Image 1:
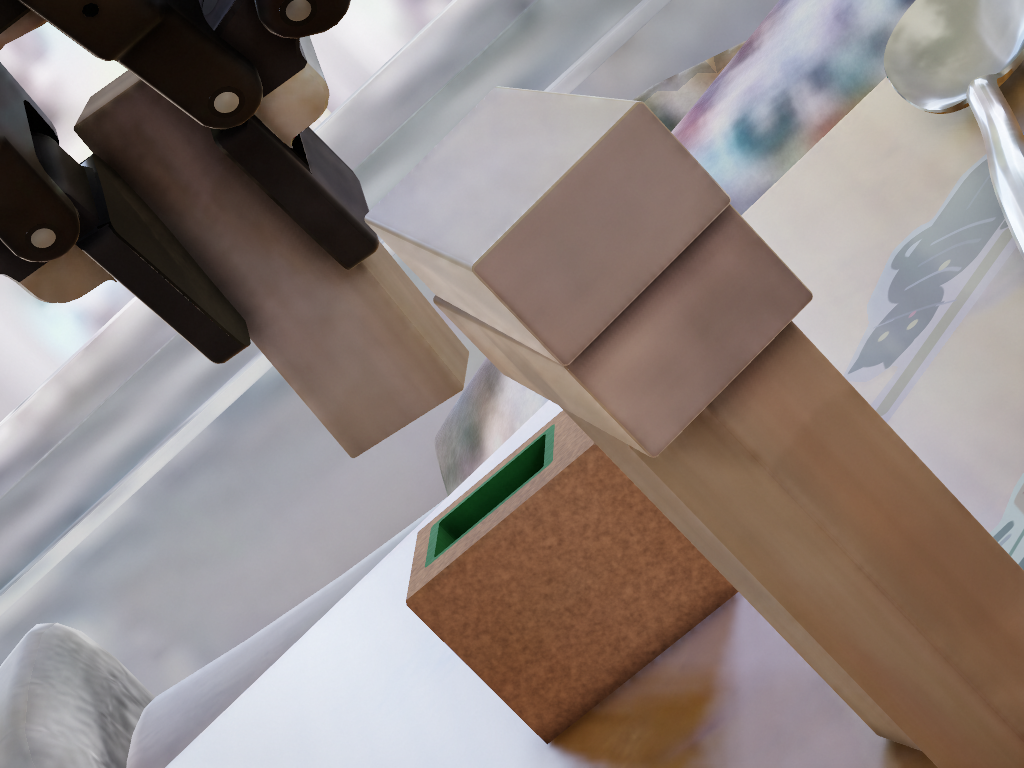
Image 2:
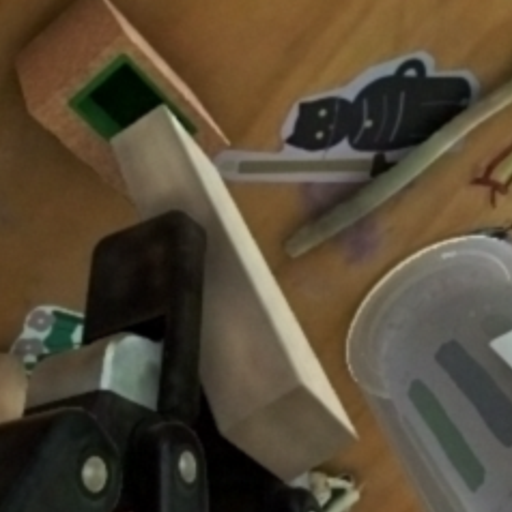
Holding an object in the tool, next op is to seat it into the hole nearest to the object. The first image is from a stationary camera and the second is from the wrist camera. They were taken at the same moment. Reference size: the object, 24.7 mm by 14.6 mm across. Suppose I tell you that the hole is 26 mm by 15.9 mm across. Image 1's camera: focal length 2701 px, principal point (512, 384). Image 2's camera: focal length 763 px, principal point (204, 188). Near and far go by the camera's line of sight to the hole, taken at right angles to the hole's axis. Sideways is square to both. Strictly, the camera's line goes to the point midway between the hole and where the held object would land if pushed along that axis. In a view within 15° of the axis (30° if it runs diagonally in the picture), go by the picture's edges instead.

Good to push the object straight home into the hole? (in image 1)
Not yet. Tilt the object's rear end 5° left and 6° farther from the camera, pivoting on its leading end. Twist it 5° counterclockwise, as seen from its rear end. Shift the object 1 mm left and 1 mm closer to the camera. Then push it straight in.
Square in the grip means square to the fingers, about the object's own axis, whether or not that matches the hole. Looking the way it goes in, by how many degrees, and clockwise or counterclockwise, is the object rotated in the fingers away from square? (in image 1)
It's rotated 6° clockwise away from square.
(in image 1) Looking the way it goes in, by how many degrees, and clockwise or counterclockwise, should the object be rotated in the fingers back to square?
It should be rotated 6° counterclockwise back to square.
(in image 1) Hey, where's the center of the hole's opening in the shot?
(490, 495)
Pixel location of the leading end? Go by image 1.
(412, 406)
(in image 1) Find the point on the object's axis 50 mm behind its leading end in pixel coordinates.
(233, 189)
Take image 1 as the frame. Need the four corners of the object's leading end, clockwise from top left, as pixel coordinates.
(361, 422), (471, 352), (465, 390), (352, 461)
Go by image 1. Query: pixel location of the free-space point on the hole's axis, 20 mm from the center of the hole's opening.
(412, 416)
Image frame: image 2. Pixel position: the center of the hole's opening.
(135, 117)
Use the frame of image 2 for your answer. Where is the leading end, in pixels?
(164, 154)
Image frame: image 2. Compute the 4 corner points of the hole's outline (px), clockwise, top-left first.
(76, 105), (125, 61), (190, 129), (143, 169)
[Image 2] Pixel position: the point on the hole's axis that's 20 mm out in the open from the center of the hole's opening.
(155, 155)
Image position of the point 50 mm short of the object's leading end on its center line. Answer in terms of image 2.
(238, 317)
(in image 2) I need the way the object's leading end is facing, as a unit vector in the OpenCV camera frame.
[-0.30, -0.62, 0.73]
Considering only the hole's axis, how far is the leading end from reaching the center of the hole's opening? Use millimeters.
21 mm
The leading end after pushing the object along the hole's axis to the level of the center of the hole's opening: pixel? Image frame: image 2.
(142, 114)
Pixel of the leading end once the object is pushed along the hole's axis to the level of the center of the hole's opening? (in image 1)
(493, 489)
